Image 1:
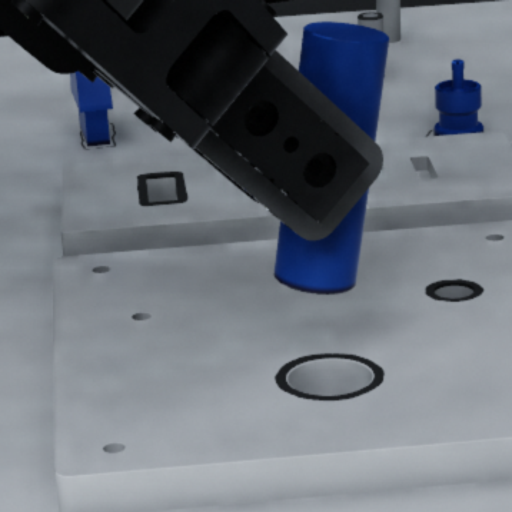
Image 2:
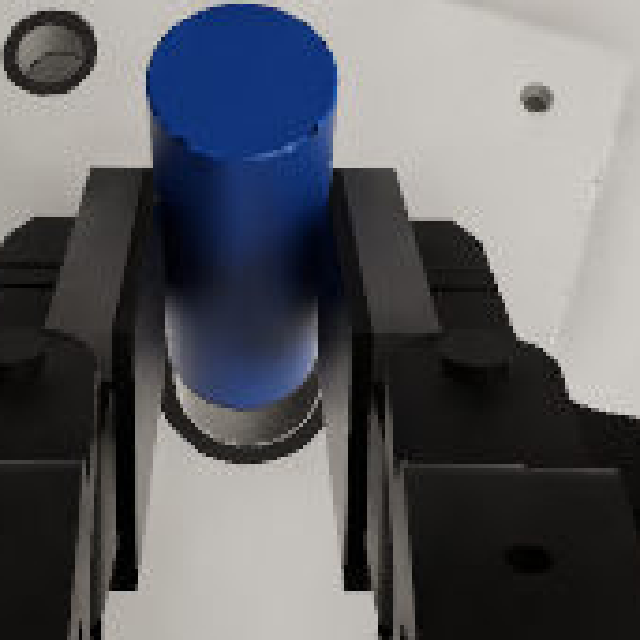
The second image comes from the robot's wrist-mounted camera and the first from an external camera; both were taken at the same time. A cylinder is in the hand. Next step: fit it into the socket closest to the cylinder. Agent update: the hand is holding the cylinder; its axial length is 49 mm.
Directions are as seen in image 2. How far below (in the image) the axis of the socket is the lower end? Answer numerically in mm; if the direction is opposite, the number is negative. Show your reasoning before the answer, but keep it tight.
Lower end at [243, 342], socket at [248, 373]
Gap along the axis ≈ 20.8 mm
Pushed straight in, it lands at [245, 392]
Its miss has a component of 18.7 px toward the bottom of the picture
Scale that way ≈ 8.37 px/mm
Offset = 18.7 / 8.37 = 2.2 mm
Final answer: +2.2

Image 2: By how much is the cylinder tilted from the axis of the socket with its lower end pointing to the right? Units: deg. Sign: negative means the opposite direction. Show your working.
Lower end at [243, 342]
30 mm back along its center line: [242, 196]
If it were straight, that would be at [238, 248]
The difference has a component of 4.3 px to the right
At about 10.98 px/mm, that's 4.3 / 10.98 = 0.4 mm
Its back end leans asin(0.4 / 30) = 1° that way, so its lower end points to the left
Final answer: -1

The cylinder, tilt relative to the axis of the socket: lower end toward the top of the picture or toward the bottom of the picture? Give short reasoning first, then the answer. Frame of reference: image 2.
Lower end at [243, 342]
30 mm back along its center line: [242, 196]
If it were straight, that would be at [238, 248]
The difference has a component of 54.2 px toward the top of the picture
At about 10.36 px/mm, that's 54.2 / 10.36 = 5.2 mm
Its back end leans asin(5.2 / 30) = 10° that way, so its lower end points toward the bottom of the picture
Final answer: Down

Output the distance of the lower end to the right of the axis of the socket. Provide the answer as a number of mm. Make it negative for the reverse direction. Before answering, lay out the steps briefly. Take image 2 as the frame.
Lower end at [243, 342], socket at [248, 373]
Gap along the axis ≈ 20.8 mm
Pushed straight in, it lands at [245, 392]
Its miss has a component of 3.0 px to the left
Scale that way ≈ 8.5 px/mm
Offset = 3.0 / 8.5 = 0.4 mm
Final answer: -0.4
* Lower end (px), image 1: [314, 281]
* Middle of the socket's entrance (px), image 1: [329, 376]
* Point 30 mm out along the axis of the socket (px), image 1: [323, 234]
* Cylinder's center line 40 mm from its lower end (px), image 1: [340, 79]
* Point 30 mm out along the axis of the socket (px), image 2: [245, 295]
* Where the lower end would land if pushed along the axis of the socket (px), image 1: [319, 378]

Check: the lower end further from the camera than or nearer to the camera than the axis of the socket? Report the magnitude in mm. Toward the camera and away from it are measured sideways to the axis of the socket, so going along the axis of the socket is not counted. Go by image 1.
Nearer, 0.6 mm

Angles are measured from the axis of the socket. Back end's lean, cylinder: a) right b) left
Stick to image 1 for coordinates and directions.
a
